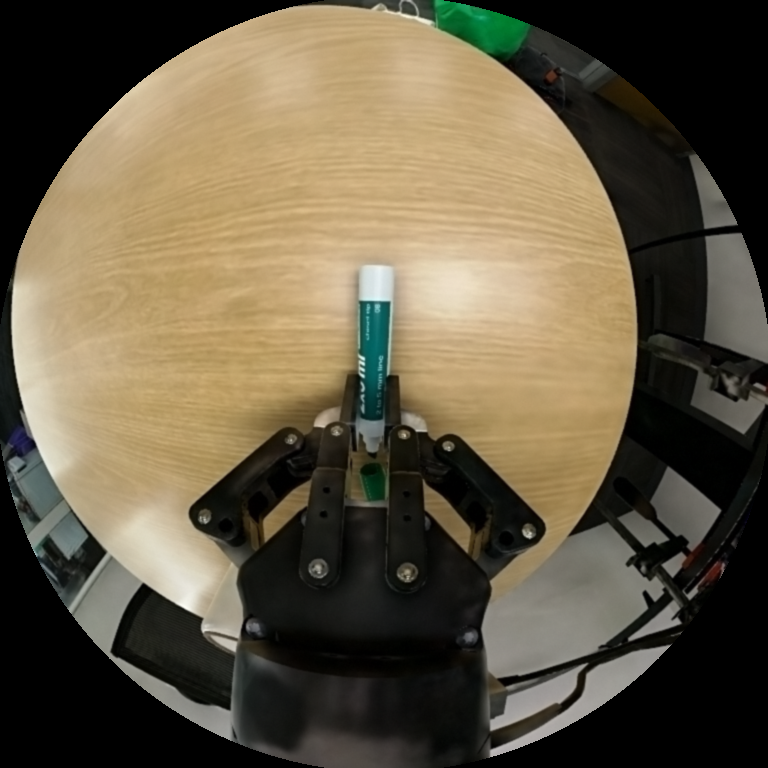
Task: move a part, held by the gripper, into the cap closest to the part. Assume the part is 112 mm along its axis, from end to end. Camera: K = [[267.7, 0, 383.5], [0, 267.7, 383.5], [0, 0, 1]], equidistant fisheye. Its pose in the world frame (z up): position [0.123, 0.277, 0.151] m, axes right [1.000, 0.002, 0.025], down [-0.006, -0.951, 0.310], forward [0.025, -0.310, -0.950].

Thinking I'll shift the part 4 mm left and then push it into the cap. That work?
No. Swing the part's tail end 14° left and 3° to the far side, pivoting on its leading end. Then make that move, and push it straight in.

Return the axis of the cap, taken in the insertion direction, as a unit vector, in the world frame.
[0.22, -0.98, 0.00]

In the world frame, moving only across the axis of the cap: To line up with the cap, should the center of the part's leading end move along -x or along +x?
-x

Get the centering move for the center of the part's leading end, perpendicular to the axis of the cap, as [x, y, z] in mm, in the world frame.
[-3.9, -0.9, 0.3]
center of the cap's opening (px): (370, 469)
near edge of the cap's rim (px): (372, 474)
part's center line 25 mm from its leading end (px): (374, 422)
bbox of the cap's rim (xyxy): [360, 462, 380, 475]
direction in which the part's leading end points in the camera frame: [-0.04, 0.95, 0.32]
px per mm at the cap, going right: 1.5
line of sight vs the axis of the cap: 55°
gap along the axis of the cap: 8 mm
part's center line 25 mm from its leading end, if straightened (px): (363, 423)
